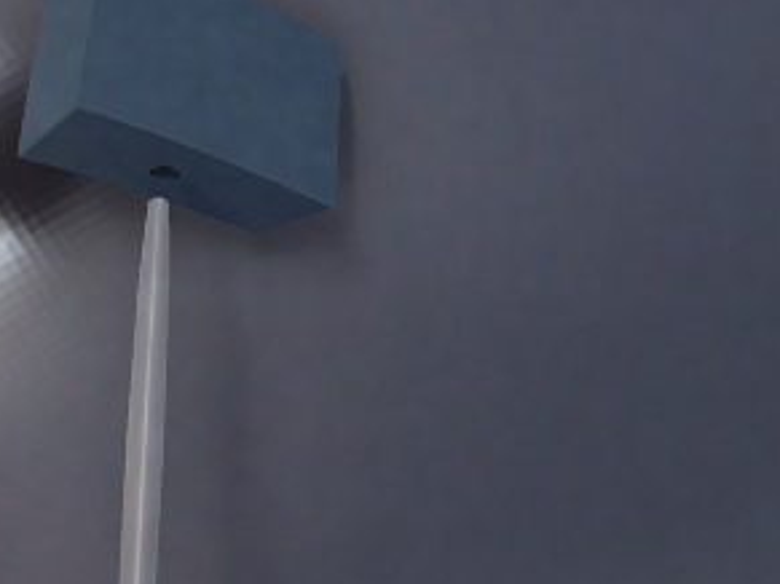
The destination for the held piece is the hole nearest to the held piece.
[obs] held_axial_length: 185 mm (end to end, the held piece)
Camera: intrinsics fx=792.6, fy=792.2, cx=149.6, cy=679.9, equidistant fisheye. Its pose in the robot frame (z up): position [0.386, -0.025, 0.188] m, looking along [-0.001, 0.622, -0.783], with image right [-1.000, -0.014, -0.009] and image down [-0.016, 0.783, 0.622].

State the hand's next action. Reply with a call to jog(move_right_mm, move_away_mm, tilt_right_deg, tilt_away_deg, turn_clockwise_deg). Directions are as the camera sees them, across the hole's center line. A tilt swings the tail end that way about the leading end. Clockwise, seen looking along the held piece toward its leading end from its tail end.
jog(0.9, 6.2, -2, 0, 0)
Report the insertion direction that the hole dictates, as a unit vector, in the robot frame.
[-0.08, -0.88, -0.47]
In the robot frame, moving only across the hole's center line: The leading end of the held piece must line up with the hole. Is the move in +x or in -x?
-x
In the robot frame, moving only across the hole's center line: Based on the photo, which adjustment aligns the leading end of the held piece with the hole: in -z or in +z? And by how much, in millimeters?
-z, 5.4 mm
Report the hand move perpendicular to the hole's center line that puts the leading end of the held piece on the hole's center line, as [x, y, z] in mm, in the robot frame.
[-0.8, 3.0, -5.4]
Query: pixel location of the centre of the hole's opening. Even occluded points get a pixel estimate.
[166, 173]
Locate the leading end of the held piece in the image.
[158, 201]
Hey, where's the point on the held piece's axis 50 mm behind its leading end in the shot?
[141, 493]
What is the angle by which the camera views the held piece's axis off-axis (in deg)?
66 deg
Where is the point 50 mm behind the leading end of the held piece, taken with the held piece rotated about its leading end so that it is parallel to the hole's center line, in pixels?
[129, 492]
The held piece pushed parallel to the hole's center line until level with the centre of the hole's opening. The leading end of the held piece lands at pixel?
[162, 157]
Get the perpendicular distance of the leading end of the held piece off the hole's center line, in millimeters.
6.2 mm
